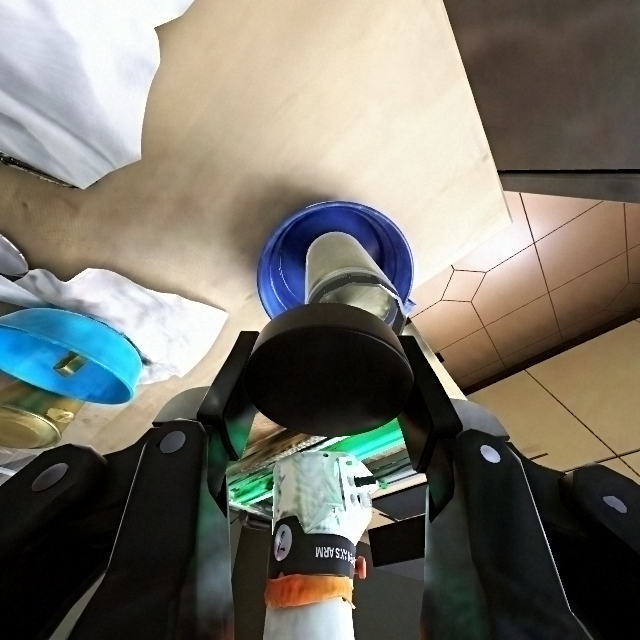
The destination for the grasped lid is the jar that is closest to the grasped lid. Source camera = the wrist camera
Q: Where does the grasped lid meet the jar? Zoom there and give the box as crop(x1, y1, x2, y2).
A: crop(210, 160, 490, 440)
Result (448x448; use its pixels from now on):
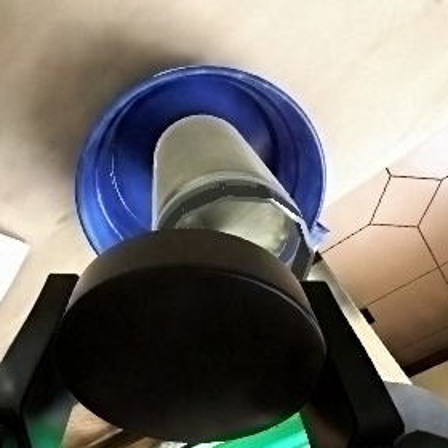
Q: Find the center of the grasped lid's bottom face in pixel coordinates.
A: (188, 326)
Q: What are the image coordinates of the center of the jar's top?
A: (234, 268)
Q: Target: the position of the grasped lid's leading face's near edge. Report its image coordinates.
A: (162, 224)
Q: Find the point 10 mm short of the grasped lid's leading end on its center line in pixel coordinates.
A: (188, 362)
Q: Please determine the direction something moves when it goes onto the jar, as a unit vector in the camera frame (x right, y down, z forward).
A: [-0.03, -0.55, 0.83]
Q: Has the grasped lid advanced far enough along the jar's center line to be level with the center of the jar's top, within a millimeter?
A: no
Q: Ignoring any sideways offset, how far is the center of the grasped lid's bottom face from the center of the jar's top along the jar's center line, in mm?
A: 26 mm
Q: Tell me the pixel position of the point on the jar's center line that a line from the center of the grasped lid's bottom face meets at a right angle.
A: (253, 334)
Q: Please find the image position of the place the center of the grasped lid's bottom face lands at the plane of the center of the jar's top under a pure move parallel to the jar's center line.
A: (183, 260)
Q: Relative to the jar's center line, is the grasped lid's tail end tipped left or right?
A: left
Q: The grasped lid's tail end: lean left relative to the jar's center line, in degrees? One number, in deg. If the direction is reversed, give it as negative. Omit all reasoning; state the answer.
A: 3
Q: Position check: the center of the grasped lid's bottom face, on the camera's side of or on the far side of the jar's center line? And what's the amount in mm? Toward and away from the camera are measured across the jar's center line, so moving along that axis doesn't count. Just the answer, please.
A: camera's side, 6 mm
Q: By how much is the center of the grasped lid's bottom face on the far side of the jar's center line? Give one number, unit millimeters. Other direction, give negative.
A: -6
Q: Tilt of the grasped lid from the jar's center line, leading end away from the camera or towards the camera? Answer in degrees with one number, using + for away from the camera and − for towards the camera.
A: 1
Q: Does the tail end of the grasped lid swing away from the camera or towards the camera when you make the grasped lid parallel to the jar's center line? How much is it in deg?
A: away, 1 deg
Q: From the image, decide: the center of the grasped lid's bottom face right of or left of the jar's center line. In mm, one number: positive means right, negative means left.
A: -14
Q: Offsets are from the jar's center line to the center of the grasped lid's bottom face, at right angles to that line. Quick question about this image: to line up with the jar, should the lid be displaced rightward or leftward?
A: It should be displaced rightward.
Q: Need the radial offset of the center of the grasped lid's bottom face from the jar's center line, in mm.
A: 15 mm
